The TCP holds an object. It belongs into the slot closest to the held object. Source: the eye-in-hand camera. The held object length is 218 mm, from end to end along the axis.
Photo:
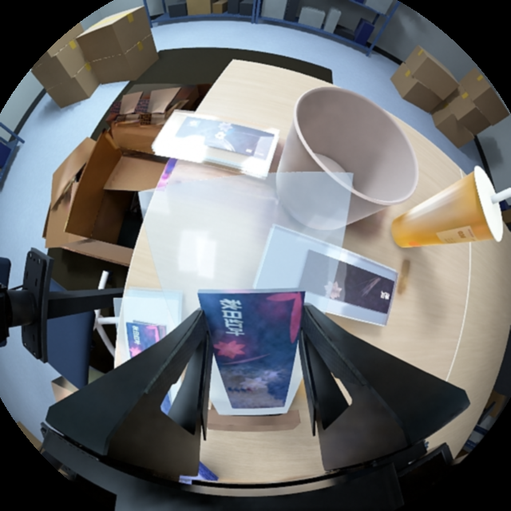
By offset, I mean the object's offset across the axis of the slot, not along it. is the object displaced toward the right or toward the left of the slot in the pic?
toward the right
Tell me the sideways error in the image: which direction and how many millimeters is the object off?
Right, 1.7 mm
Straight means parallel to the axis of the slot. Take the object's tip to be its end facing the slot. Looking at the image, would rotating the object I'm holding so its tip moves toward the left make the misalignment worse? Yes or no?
No
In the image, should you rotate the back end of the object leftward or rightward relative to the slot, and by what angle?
Rightward, 6°
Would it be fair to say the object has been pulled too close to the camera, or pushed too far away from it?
pulled
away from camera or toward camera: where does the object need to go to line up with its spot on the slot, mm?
away from camera, 5.4 mm
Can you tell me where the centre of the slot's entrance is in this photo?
x=251, y=414
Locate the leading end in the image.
x=252, y=415
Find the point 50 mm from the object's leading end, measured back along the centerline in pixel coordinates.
x=252, y=398
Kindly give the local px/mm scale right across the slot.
0.9
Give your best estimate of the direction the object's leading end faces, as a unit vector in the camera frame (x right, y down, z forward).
[0.00, 0.89, 0.45]
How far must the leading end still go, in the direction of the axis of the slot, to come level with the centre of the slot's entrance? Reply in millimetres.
Unclear at this size: probably 15 to 41 mm. A closer look would settle it.
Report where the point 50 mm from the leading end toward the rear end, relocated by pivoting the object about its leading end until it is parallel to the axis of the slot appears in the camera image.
x=258, y=399
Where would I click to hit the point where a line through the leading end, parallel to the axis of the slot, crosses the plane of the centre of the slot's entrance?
x=251, y=419
